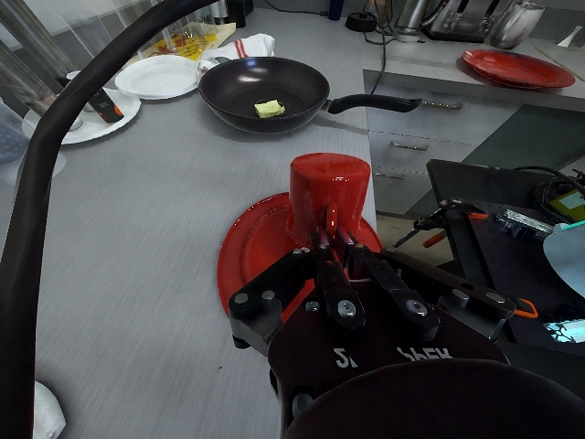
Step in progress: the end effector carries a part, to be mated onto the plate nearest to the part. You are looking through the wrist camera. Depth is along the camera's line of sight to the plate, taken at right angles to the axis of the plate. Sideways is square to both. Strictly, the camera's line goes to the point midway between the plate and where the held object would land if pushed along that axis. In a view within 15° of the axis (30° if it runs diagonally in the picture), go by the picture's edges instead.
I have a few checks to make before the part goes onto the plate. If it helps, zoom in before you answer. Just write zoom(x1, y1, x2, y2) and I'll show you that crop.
zoom(220, 120, 470, 370)
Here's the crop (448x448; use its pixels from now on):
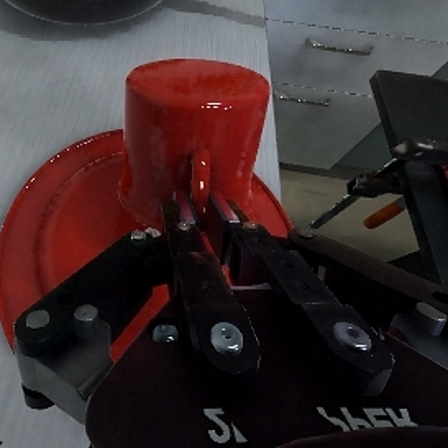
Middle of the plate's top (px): (153, 239)
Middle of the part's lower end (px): (182, 191)
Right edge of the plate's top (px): (241, 273)
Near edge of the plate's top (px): (119, 331)
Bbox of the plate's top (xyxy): [63, 164, 242, 339]
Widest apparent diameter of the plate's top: 182 px
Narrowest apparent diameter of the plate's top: 171 px
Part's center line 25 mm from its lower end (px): (186, 161)
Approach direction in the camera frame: [-0.04, 0.50, 0.86]
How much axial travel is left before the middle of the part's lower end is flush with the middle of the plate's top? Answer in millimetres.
Can't tell exactly at this size: roughly 23 to 50 mm. A closer look would settle it.
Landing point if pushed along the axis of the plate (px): (172, 217)
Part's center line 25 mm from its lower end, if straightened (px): (190, 173)
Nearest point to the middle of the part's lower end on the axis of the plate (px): (160, 216)
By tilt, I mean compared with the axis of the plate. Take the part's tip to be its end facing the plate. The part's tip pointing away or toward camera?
toward
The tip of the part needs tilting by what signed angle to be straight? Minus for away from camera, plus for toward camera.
-23°
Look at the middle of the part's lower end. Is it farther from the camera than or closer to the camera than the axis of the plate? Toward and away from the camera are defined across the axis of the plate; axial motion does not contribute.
Farther
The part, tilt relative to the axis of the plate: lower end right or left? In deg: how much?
11 deg right
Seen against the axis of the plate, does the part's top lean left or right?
Left
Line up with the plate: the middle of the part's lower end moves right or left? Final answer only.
Left
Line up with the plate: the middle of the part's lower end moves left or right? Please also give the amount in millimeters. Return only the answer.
8 mm left
